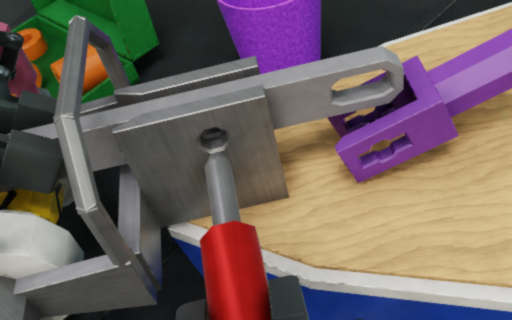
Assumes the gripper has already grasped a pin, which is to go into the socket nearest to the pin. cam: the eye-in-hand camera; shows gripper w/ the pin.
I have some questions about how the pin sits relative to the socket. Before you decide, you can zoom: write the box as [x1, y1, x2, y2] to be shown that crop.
[150, 120, 270, 240]
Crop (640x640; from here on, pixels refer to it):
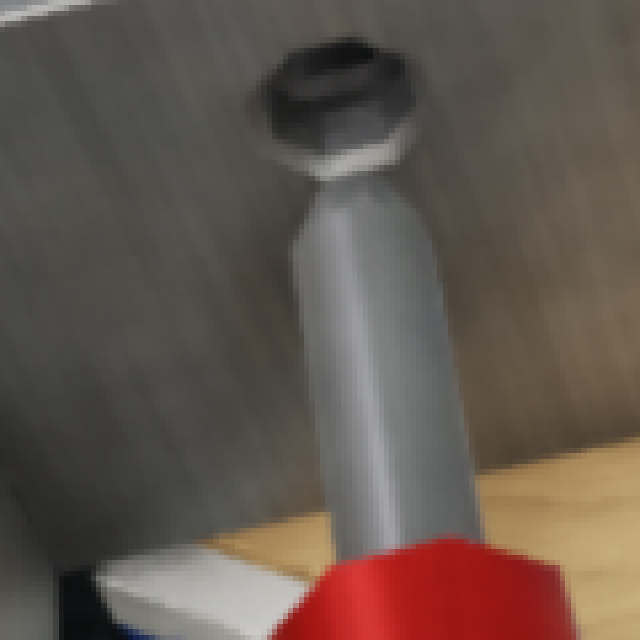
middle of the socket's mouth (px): (340, 108)
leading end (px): (353, 194)
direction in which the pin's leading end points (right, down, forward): [-0.16, -0.71, 0.68]
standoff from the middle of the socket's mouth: 5.9 mm
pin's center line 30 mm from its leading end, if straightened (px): (400, 583)
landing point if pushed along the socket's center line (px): (344, 127)
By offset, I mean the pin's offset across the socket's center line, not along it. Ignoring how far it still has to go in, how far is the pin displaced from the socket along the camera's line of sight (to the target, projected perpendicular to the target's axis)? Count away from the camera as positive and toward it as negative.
+1.7 mm
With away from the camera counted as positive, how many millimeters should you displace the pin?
-1.7 mm
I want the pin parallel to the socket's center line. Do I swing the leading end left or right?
right
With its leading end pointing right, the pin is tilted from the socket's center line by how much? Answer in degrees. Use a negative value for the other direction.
-2
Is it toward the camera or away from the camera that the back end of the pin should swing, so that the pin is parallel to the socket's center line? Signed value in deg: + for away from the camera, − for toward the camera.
-1
